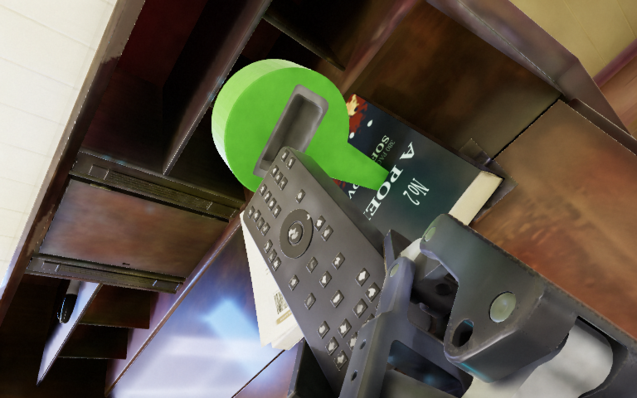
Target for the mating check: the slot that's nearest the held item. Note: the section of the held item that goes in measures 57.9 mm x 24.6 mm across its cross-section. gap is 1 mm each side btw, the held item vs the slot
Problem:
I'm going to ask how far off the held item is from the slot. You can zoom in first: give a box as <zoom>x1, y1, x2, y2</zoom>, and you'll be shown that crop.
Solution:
<zoom>90, 10, 410, 330</zoom>
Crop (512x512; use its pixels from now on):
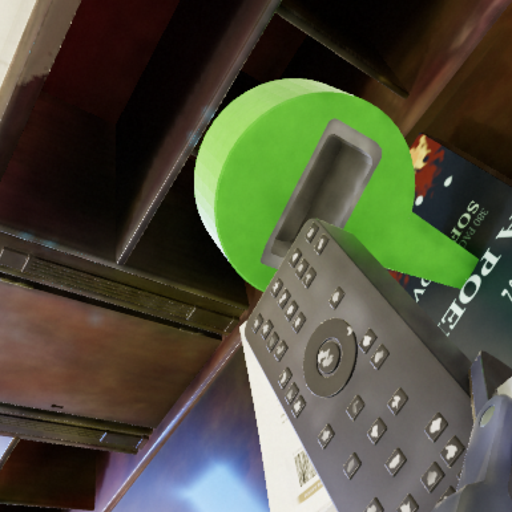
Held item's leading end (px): (296, 280)
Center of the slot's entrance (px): (322, 204)
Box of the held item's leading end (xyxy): [242, 216, 351, 337]
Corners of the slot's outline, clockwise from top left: (330, 131), (376, 157), (315, 270), (268, 252)
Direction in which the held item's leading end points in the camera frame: [-0.45, -0.55, 0.70]
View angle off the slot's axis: 30°
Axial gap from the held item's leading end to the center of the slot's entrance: 34.5 mm
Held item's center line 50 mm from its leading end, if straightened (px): (348, 340)
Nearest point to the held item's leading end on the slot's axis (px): (355, 230)

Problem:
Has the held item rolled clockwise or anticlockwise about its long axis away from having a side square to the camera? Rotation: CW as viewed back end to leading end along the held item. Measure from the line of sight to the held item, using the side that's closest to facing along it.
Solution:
Anticlockwise

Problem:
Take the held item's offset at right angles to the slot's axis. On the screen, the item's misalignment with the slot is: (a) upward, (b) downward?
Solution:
(b) downward

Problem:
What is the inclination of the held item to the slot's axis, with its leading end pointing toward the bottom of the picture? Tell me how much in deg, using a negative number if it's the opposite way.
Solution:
-8

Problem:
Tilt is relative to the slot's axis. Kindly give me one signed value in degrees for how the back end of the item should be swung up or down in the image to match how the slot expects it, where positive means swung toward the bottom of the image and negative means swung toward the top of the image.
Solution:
-8°

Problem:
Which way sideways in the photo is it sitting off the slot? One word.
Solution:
left
